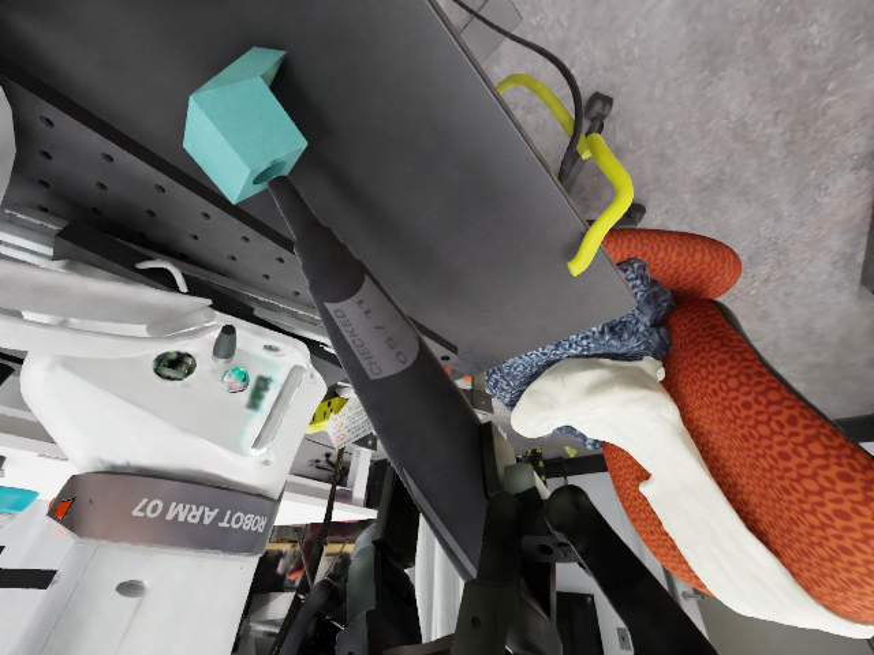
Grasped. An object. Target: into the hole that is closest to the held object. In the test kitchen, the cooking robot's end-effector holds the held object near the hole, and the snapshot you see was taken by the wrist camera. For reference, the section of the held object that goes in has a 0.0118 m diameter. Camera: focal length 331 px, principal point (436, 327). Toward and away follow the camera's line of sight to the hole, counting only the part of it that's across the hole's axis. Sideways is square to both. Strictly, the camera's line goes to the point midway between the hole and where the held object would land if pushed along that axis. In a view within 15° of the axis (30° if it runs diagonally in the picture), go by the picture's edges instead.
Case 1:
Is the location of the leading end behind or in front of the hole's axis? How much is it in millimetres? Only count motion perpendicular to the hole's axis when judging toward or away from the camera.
Unclear from this view: probably between 6.0 mm in front and 4.0 mm behind. I'd look again from closer, or from another side.

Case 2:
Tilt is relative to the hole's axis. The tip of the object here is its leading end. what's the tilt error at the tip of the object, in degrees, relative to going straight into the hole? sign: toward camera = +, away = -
-16.9°

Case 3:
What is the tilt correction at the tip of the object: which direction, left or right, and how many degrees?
Left, 6.9°

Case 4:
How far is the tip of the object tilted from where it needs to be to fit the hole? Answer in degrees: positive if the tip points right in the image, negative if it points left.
+6.9°

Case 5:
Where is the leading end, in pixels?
(278, 182)

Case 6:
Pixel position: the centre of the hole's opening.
(269, 172)

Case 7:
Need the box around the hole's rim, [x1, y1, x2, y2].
[252, 160, 286, 184]

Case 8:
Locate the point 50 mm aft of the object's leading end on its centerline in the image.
(338, 280)

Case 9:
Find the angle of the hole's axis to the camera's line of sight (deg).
77.1°

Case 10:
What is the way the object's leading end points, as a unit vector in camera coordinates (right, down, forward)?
[-0.51, -0.86, -0.06]

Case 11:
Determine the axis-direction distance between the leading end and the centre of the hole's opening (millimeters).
4.8 mm

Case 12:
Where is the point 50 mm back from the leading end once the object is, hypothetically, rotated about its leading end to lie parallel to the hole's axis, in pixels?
(350, 274)

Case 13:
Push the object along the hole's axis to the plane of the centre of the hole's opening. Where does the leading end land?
(270, 172)
